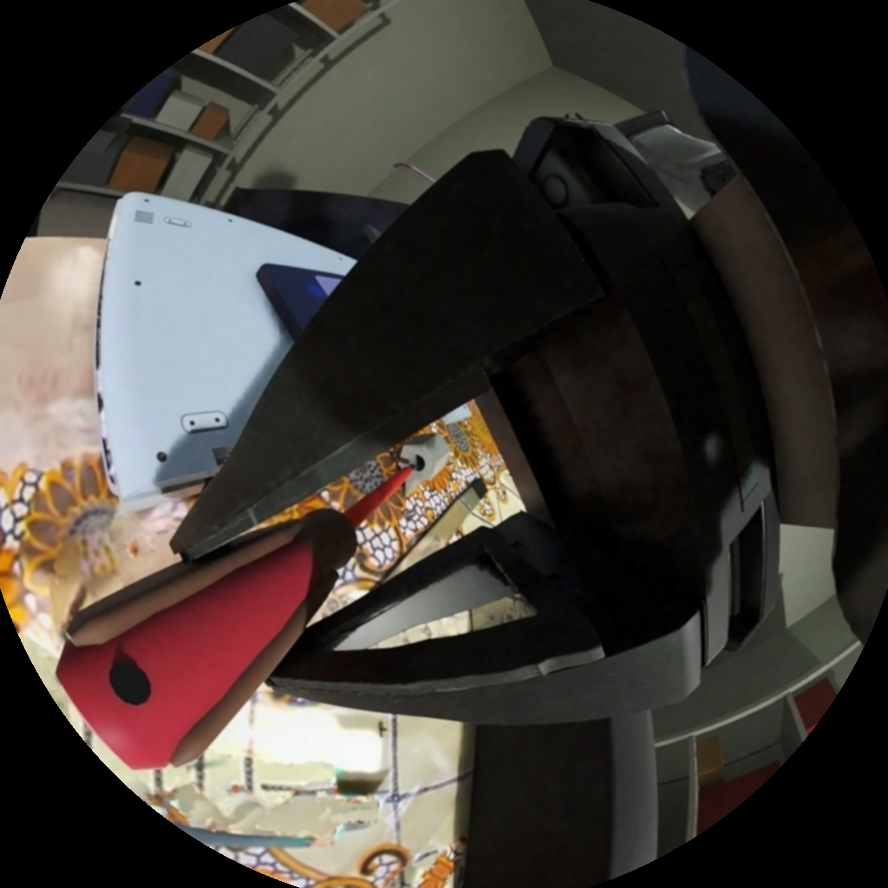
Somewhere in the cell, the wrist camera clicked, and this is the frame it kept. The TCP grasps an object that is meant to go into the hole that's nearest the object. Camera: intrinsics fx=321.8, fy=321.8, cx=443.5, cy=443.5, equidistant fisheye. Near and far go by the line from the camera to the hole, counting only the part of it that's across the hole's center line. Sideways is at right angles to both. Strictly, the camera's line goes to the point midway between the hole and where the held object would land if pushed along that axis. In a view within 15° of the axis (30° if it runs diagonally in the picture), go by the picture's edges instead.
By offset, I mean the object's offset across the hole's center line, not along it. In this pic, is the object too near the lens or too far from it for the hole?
Too far
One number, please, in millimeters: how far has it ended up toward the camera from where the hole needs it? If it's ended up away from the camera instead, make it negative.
-1.7 mm
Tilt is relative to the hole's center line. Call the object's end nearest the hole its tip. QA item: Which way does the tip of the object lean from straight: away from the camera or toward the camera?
The tip leans 14° away from the camera.
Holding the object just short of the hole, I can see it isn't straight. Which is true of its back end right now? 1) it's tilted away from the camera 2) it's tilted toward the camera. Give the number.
2
